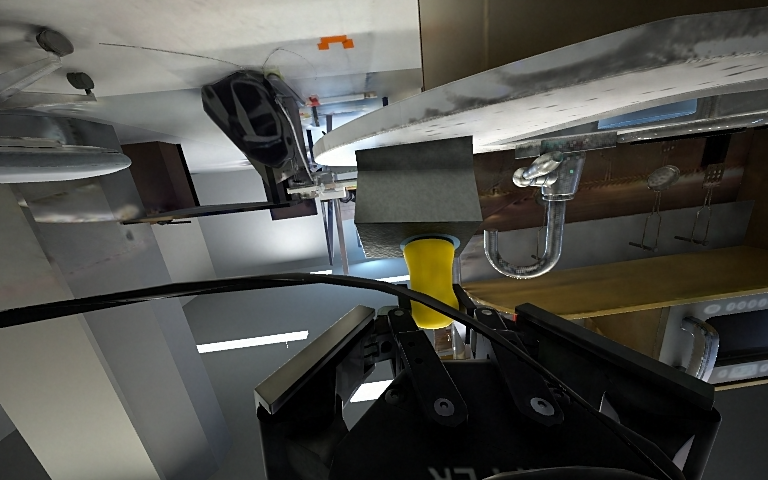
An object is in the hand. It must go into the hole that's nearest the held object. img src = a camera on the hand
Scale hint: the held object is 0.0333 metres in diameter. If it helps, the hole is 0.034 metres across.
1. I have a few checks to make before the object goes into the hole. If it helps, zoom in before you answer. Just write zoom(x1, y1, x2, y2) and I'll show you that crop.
zoom(350, 230, 510, 390)
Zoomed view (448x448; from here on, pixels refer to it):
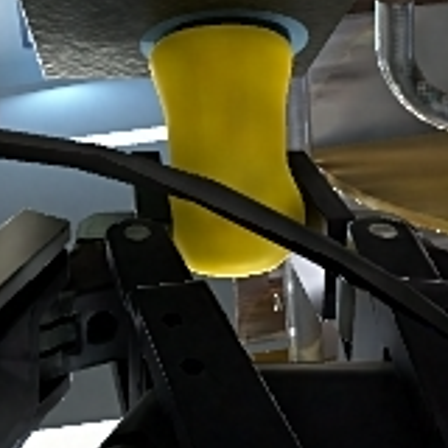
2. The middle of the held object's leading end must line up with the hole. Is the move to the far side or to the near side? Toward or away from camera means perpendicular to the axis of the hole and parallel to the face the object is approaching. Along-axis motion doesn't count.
Far side
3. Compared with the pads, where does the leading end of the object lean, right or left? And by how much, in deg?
0°
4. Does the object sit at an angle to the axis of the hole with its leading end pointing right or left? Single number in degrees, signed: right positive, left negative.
0
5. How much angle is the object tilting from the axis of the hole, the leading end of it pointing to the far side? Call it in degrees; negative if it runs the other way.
-4
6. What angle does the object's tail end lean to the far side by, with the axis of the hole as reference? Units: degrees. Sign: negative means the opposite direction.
+4
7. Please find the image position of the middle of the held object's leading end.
[217, 46]
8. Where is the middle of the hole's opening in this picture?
[222, 44]
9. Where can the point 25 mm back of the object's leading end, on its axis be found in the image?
[225, 150]
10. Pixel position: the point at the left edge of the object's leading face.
[149, 50]
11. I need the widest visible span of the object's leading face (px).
140
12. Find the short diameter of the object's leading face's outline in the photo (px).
43
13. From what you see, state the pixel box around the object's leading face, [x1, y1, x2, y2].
[149, 22, 289, 66]
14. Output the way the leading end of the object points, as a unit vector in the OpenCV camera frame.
[0.00, -0.94, 0.35]
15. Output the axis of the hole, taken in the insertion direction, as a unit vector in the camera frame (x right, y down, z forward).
[0.01, -0.91, 0.41]
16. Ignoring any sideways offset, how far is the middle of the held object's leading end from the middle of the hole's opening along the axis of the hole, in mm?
3 mm
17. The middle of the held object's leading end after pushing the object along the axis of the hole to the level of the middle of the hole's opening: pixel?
[217, 33]
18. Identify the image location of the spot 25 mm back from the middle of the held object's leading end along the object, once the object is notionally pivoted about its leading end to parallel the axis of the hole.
[225, 148]
